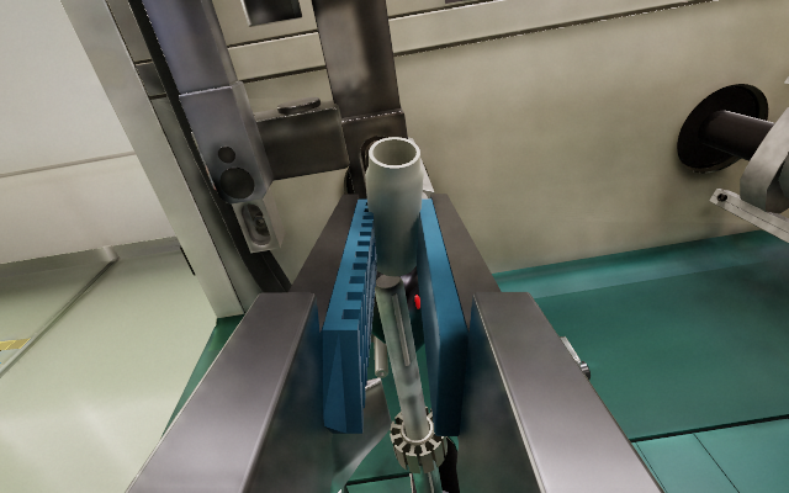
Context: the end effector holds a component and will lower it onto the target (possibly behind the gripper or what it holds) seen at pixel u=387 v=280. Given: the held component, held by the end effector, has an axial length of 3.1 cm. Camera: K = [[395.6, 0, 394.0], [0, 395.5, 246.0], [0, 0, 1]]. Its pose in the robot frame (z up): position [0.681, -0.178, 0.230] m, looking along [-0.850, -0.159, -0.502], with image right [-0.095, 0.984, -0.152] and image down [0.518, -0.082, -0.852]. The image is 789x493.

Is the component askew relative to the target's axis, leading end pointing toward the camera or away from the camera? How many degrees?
20° away

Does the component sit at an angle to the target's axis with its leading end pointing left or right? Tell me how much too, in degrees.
6° left

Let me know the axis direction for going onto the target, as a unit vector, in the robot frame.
[0.00, 0.00, -1.00]

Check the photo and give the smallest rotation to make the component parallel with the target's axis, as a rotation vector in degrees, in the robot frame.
[10, -18, 0]

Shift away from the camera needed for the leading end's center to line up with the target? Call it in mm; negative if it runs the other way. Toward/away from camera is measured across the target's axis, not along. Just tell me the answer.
0.0
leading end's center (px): [394, 259]
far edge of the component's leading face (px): [392, 242]
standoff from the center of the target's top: 5.6 mm
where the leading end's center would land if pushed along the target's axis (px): [398, 278]
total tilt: 20°
